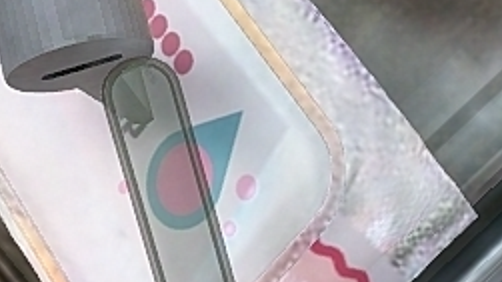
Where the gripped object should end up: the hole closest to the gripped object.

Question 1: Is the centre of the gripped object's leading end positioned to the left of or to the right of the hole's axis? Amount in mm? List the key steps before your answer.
Leading end at [131, 57], hole at [81, 67]
Gap along the axis ≈ 0.5 mm
Pushed straight in, it lands at [130, 54]
Its miss has a component of 50.5 px right
Scale that way ≈ 7.46 px/mm
Offset = 50.5 / 7.46 = 6.8 mm
Answer: 6.8 mm right
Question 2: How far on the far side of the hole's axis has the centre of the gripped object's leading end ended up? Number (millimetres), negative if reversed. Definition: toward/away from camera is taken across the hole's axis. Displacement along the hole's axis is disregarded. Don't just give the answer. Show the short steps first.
Leading end at [131, 57], hole at [81, 67]
Gap along the axis ≈ 0.5 mm
Pushed straight in, it lands at [130, 54]
Its miss has a component of 1.3 px to the near side
Scale that way ≈ 2.2 px/mm
Offset = 1.3 / 2.2 = 0.6 mm
Answer: -0.6
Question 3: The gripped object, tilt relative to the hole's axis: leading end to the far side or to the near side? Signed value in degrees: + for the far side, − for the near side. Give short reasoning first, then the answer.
If it were straight, the gripped object would be seen about 73° from end-on
It's seen about 84° from end-on
Its back end leans 84 - 73 = 11° to the far side, so its leading end points to the near side
Answer: -11
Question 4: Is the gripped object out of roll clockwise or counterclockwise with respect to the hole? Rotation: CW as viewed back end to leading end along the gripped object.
clockwise
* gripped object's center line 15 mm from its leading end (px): [161, 165]
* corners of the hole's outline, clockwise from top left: [38, 77], [120, 53], [124, 57], [44, 81]
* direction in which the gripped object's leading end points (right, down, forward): [-0.27, -0.96, -0.01]
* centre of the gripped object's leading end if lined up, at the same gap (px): [82, 71]
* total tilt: 10°
